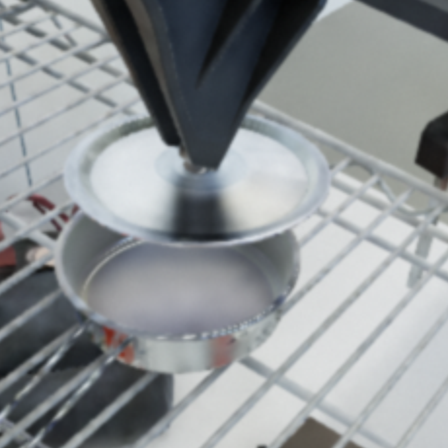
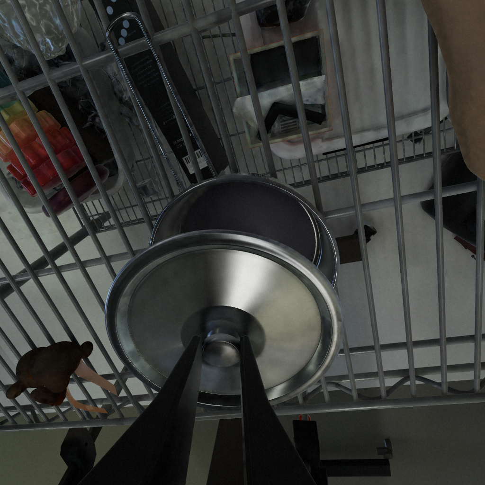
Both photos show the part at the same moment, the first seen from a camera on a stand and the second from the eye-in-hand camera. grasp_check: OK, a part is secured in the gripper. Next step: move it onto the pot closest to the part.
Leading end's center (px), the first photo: (202, 176)
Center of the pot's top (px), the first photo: (181, 249)
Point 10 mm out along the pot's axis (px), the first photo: (181, 231)
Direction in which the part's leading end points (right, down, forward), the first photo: [-0.13, 0.76, 0.64]
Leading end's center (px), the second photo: (224, 330)
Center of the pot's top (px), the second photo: (240, 270)
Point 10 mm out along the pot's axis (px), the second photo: (238, 281)
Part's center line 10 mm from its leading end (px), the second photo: (222, 348)
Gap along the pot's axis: 0.0357 m
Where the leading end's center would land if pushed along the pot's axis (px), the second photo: (236, 284)
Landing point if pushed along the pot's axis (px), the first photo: (202, 245)
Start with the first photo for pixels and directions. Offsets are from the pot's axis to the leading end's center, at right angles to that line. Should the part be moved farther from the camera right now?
No
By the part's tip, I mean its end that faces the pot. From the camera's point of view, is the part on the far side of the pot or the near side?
The far side
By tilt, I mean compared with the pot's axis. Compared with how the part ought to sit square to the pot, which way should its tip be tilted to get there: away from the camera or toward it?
Away from the camera
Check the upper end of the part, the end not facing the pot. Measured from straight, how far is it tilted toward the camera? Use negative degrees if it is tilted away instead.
-6°
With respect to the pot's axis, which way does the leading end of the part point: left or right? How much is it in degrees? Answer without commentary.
Right, 1°
